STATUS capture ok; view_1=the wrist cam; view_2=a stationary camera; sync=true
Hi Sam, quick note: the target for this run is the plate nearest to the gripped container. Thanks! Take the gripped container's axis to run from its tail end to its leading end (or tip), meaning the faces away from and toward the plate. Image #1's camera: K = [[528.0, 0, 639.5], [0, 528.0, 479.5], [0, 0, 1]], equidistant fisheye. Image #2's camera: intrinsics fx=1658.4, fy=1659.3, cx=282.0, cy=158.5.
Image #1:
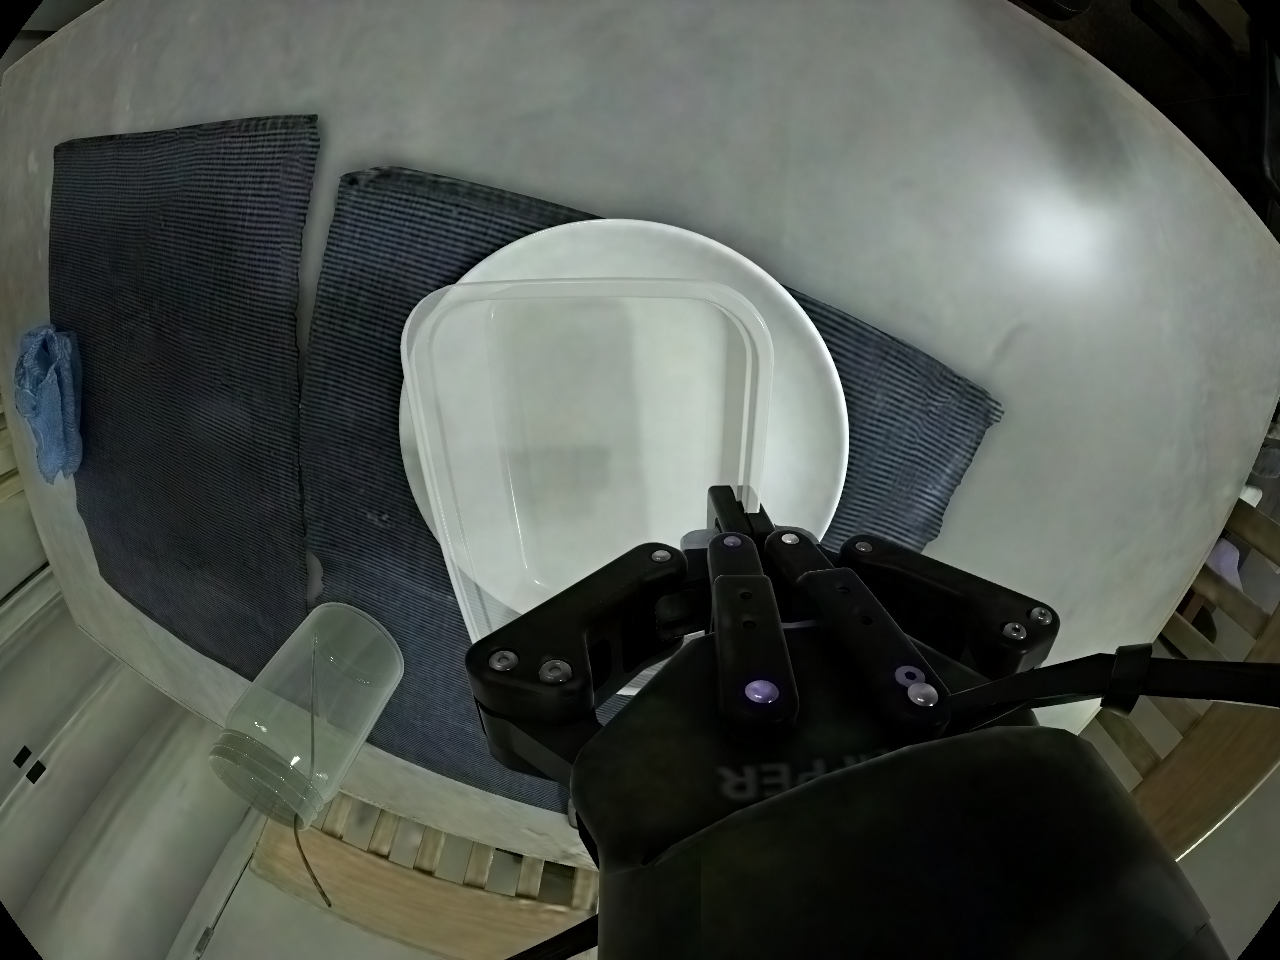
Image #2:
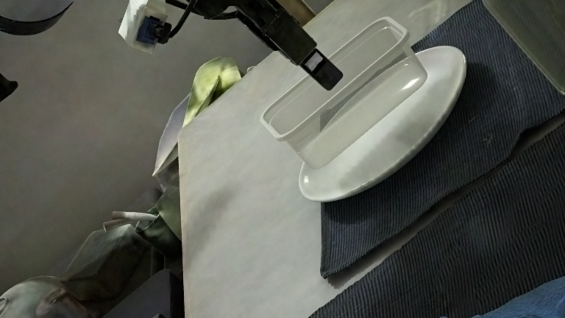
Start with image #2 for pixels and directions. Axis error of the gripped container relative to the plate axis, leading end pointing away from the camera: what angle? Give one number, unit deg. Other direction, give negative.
-1
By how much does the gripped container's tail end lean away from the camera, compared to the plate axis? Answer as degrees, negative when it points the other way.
1
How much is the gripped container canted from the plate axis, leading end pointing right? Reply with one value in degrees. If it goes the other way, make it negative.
-5
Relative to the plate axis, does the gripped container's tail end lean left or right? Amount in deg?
5° right
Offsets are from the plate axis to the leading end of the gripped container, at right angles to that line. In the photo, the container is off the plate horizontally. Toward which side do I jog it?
The right side
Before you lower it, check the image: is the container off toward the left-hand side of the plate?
Yes
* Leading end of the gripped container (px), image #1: [611, 463]
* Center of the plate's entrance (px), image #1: [613, 467]
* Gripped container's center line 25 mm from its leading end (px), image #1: [602, 498]
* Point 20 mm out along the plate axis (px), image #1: [606, 488]
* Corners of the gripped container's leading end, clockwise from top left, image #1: [492, 291], [725, 288], [705, 597], [532, 589]
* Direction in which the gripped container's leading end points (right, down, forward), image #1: [0.08, -0.50, 0.86]
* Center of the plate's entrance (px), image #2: [381, 121]
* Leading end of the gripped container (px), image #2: [364, 115]
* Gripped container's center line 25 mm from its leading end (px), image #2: [348, 95]
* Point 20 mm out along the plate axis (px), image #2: [367, 106]
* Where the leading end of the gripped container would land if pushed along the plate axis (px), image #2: [374, 126]
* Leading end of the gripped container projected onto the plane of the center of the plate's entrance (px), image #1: [616, 449]
